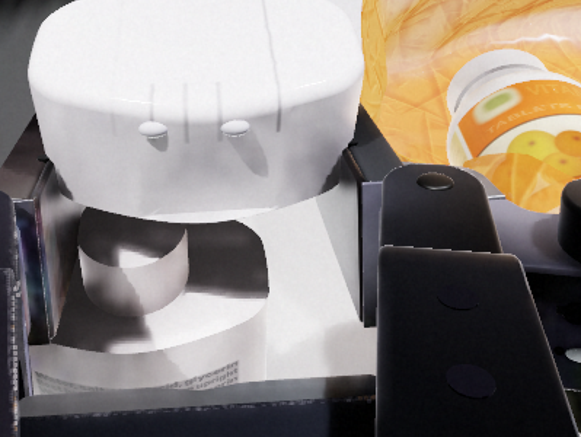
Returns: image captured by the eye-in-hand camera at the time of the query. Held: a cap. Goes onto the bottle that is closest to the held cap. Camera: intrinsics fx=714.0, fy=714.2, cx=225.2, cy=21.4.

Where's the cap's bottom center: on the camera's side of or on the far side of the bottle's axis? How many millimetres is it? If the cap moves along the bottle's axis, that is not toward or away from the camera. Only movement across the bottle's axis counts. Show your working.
Bottom at (200, 144), bottle at (131, 223)
Gap along the axis ≈ 14.7 mm
Pushed straight on, it lands at (202, 212)
Its miss has a component of 4.9 px away from the camera
Scale that way ≈ 4.49 px/mm
Offset = 4.9 / 4.49 = 1.1 mm
=> 1.1 mm to the far side
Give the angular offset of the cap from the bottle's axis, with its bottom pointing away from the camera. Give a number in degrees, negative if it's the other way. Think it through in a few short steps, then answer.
If it were straight, the cap would be seen about 50° from end-on
It's seen about 45° from end-on
Its top leans 50 - 45 = 5° towards the camera, so its bottom points away from the camera
=> 5
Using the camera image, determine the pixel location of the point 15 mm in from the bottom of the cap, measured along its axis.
(198, 69)
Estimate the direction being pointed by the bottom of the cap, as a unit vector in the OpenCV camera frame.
[0.00, 0.81, 0.58]
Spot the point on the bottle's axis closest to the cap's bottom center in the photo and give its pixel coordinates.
(124, 155)
